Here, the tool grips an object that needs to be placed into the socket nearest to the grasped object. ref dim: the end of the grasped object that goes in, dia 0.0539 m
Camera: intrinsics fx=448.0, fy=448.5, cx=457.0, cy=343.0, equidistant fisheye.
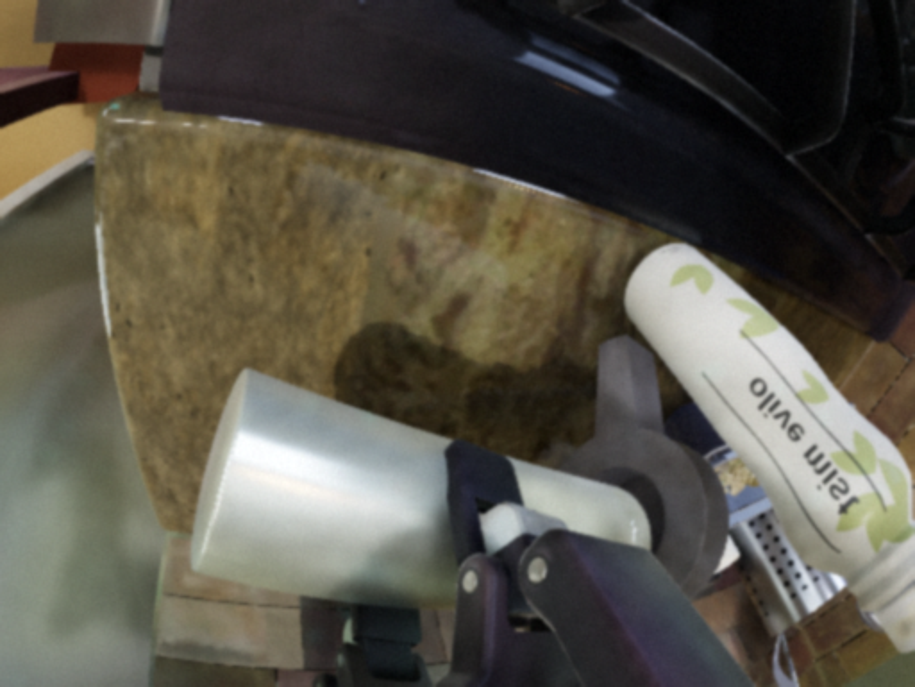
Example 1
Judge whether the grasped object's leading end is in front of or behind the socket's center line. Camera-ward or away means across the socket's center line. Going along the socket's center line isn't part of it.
In front

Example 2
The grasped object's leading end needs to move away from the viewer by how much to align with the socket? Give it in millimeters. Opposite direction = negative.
+4.6

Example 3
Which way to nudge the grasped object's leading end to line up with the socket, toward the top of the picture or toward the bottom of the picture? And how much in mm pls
10.9 mm up

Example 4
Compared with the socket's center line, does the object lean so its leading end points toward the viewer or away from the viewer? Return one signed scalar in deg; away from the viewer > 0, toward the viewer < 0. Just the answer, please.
-1.1

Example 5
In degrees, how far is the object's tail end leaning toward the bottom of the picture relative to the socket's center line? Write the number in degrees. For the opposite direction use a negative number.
-0.2
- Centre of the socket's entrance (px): [613, 523]
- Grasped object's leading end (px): [597, 546]
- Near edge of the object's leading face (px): [651, 552]
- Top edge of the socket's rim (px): [620, 466]
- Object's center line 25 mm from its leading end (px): [560, 542]
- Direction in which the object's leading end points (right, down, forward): [0.79, 0.36, 0.49]
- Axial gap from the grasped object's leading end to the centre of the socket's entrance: 16.2 mm
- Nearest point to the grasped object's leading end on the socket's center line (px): [593, 520]
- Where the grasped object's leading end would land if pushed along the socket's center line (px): [617, 547]
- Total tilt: 1.1 degrees
